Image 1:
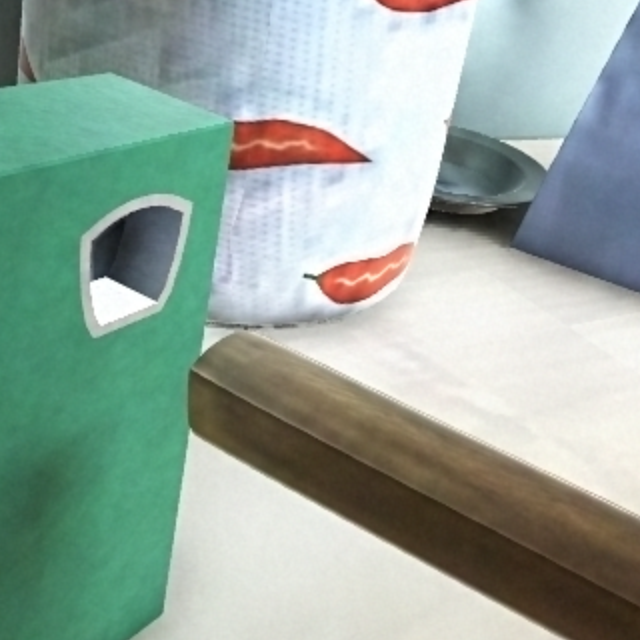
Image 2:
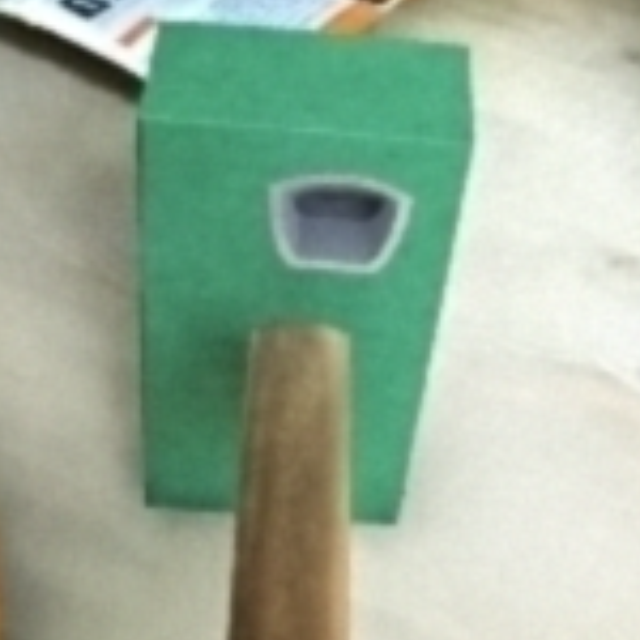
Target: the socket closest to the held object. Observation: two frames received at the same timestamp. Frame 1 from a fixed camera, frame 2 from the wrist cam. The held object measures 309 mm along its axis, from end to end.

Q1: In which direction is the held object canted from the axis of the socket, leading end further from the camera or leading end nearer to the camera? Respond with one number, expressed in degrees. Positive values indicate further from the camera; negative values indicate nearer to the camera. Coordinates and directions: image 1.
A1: -1
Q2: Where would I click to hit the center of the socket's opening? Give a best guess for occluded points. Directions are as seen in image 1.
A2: [135, 262]
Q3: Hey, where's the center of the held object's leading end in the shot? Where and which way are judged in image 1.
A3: [217, 377]
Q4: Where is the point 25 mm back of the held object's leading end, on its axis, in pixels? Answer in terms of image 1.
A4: [377, 462]
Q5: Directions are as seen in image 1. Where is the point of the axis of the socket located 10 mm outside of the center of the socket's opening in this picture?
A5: [189, 288]
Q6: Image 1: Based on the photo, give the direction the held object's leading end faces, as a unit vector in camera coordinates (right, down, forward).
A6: [-0.83, -0.36, 0.42]
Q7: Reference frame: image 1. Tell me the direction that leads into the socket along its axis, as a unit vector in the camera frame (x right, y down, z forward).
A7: [-0.83, -0.36, 0.43]
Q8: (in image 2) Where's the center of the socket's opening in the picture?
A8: [337, 223]
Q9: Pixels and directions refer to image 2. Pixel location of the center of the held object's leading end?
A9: [299, 348]
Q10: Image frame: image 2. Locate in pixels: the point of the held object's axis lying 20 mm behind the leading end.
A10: [294, 453]
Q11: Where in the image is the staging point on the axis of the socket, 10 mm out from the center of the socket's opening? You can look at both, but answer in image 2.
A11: [335, 268]
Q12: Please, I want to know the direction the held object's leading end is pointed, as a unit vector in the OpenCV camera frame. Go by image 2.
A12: [-0.01, -0.82, 0.57]
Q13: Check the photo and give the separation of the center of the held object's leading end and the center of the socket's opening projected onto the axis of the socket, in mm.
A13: 20.0
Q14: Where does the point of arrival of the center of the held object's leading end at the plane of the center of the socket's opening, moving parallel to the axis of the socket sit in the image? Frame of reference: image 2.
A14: [305, 256]
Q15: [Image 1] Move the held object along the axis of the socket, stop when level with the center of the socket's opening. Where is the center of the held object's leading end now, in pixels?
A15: [107, 318]
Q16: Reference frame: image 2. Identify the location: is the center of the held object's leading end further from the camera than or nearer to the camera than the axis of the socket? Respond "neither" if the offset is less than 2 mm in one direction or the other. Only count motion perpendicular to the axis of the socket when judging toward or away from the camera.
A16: Further
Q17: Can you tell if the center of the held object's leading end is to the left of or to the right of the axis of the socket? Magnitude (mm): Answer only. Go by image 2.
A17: 4.7 mm left
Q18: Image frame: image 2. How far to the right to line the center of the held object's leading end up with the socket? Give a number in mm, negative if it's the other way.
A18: 4.7
